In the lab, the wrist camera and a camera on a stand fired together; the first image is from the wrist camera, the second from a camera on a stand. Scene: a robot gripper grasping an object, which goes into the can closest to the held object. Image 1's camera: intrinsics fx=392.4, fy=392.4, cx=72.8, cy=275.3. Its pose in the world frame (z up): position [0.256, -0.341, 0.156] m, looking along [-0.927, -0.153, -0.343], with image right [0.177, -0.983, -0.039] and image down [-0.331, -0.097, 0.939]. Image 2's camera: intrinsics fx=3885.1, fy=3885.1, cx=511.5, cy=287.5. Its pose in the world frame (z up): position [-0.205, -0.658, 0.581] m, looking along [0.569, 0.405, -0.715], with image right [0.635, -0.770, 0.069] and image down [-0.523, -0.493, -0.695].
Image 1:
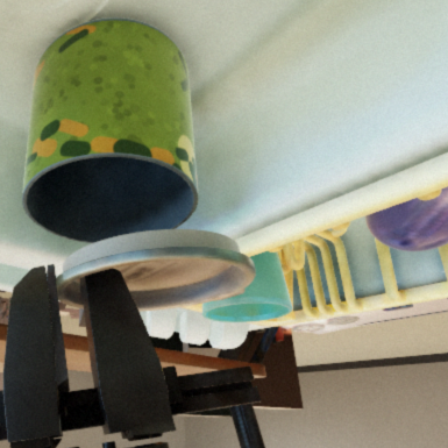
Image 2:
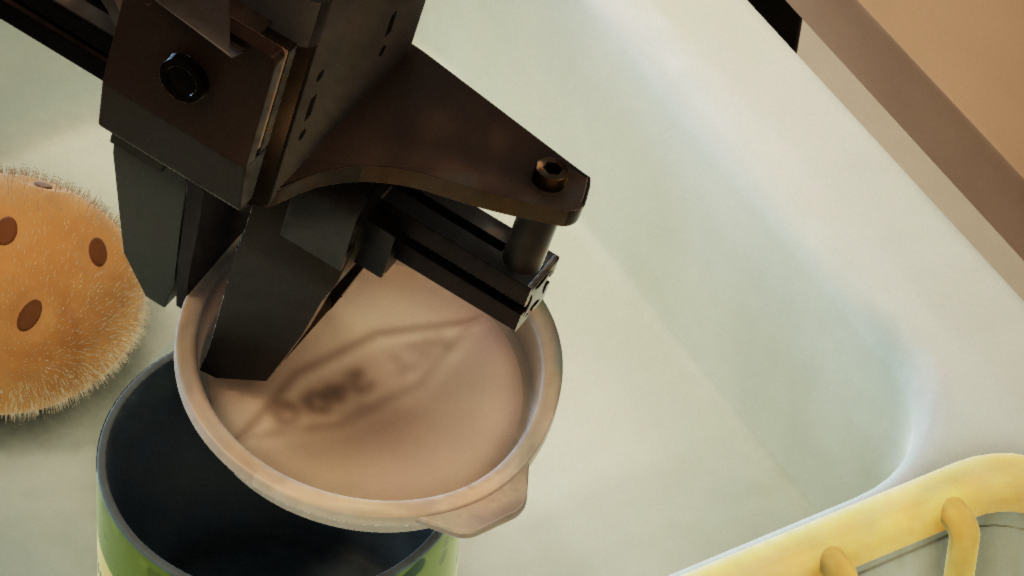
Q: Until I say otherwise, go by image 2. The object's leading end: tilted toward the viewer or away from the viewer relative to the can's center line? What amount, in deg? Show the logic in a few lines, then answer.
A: If it were straight, the object would be seen about 43° from end-on
It's seen about 38° from end-on
Its rear end leans 43 - 38 = 5° toward the viewer, so its leading end points away from the viewer
=> 5° away
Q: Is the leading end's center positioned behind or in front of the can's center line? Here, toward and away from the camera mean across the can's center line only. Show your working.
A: Image 2: leading end at (365, 390), can at (281, 459)
Image 1: leading end at (148, 264), can at (108, 208)
Let g be the gap along the axis, d the offset away from image 2's camera, and s the offset to the right in image 2
s ≈ 13.4 mm
In image 2 it looks 11.9 mm out along the axis: 0.66 g + 0.75 d - 0.01 s = 11.9
In image 1 it looks 18.7 mm out along the axis: 0.87 g - 0.45 d - 0.21 s = 18.7
Solving: g = 22.7 mm, d = -3.9 mm
=> In front
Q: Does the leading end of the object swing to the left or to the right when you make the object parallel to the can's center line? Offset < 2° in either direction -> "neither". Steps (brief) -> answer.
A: Leading end at (365, 390)
10 mm back along its center line: (370, 353)
If it were straight, that would be at (367, 349)
The difference has a component of 3.3 px to the right
At about 6.09 px/mm, that's 3.3 / 6.09 = 0.5 mm
Its rear end leans asin(0.5 / 10) = 3° that way, so its leading end points to the left
=> Right
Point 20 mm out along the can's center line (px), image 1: (107, 258)
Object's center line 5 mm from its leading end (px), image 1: (150, 278)
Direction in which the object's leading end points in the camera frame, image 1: [-0.05, -0.95, 0.30]
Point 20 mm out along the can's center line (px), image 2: (285, 380)
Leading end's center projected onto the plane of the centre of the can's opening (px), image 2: (359, 480)
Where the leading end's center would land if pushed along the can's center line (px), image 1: (147, 205)
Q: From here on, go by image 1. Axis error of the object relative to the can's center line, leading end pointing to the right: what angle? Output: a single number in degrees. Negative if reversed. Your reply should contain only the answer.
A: -5
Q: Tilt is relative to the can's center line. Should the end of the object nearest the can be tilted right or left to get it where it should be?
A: right
